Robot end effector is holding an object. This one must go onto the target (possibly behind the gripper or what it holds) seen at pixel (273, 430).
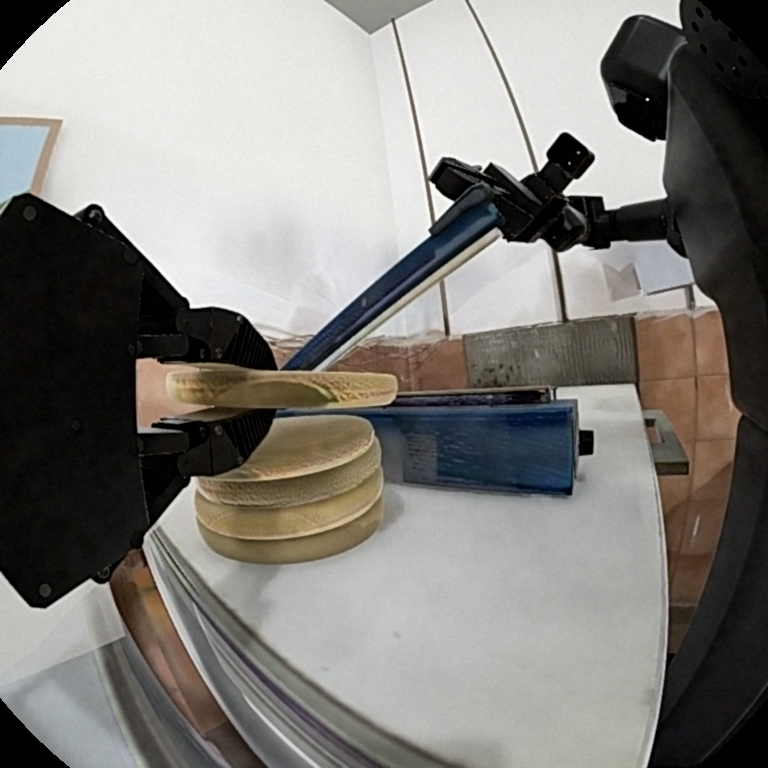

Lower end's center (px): (278, 399)
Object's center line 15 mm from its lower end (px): (278, 376)
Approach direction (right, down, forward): [0.10, 0.99, 0.05]
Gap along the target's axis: 25 mm
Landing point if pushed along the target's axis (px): (283, 436)
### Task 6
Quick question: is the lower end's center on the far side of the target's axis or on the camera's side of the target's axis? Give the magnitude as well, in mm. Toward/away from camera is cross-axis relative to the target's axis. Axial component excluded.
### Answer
Unclear from this view: somewhere between 35 mm to the camera's side and 14 mm to the camera's side. I'd look again from closer, or from another side.
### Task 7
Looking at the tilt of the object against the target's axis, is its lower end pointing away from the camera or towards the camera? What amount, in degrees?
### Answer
0°
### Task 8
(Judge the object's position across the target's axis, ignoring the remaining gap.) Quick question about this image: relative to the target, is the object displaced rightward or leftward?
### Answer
It's displaced rightward.
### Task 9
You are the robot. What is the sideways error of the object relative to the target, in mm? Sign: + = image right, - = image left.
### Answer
+7 mm
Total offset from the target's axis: 31 mm
